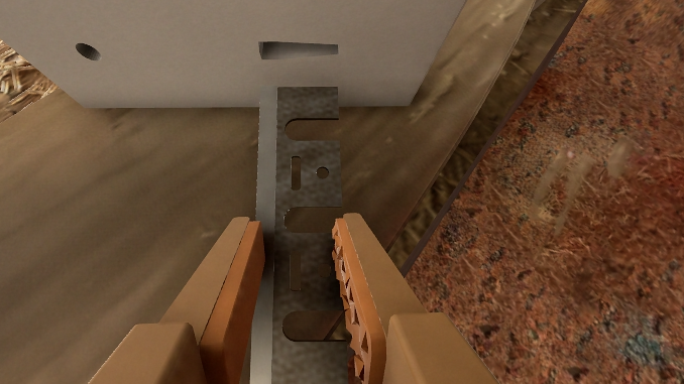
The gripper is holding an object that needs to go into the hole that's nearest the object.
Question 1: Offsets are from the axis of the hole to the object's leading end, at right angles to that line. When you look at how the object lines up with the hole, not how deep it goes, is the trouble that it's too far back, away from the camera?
No
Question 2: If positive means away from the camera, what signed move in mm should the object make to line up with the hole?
+4.5 mm
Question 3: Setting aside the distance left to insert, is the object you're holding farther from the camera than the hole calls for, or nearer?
Nearer
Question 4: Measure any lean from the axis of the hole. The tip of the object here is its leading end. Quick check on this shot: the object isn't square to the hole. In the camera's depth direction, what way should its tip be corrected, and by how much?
Away from the camera, 10°
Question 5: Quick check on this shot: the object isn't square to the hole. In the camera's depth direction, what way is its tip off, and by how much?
Toward the camera, 10°
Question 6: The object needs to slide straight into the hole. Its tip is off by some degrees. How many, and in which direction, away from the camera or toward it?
10 degrees, toward the camera.
